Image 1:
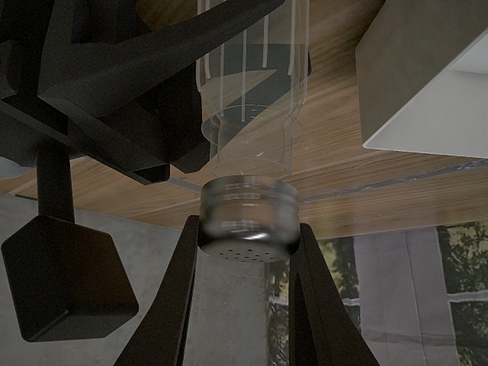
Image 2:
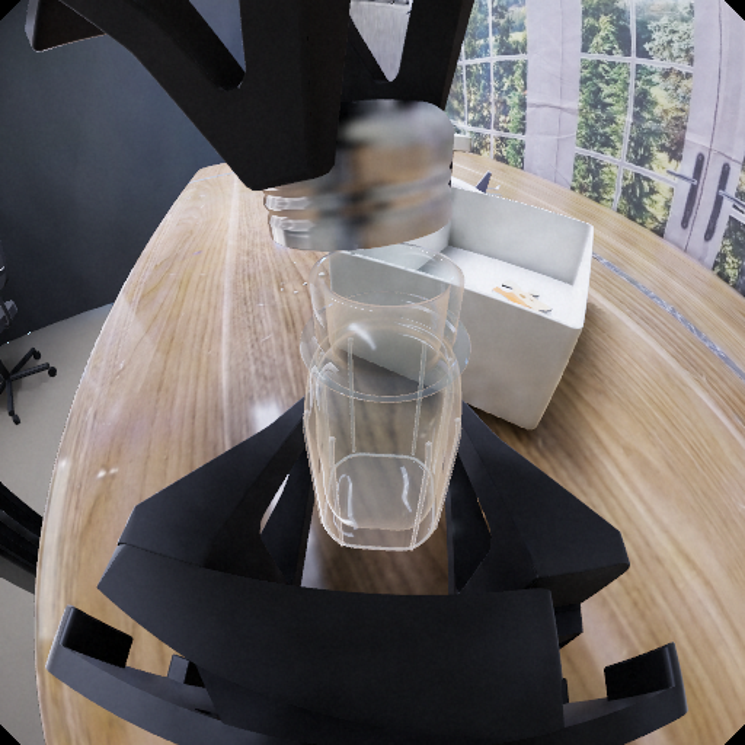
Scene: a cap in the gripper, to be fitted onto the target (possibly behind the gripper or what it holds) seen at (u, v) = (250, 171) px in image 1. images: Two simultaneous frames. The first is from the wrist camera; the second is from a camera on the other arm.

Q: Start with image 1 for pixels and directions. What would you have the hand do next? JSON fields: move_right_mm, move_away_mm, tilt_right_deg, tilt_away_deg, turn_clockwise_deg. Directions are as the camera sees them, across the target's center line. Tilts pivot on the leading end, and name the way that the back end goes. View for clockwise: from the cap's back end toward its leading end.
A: {"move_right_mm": 0.0, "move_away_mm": 5.5, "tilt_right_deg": 1, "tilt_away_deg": 5, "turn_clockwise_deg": 0}
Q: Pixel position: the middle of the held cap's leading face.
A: (250, 195)
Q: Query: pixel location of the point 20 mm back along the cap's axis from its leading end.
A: (246, 253)
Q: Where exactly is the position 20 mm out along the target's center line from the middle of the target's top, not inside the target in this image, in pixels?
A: (249, 226)
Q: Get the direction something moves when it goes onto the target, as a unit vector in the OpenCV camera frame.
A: [0.03, -0.95, 0.32]
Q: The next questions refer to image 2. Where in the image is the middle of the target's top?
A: (387, 270)
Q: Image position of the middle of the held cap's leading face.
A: (360, 216)
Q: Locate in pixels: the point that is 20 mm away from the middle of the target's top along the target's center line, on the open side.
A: (388, 168)
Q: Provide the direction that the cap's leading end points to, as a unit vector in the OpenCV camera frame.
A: [0.09, 0.73, 0.68]
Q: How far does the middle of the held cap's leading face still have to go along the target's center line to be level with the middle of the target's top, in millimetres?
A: 10.4 mm
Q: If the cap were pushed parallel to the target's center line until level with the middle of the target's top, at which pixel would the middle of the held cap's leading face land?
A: (361, 265)
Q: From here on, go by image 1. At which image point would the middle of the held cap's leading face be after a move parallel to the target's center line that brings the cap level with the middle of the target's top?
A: (250, 166)
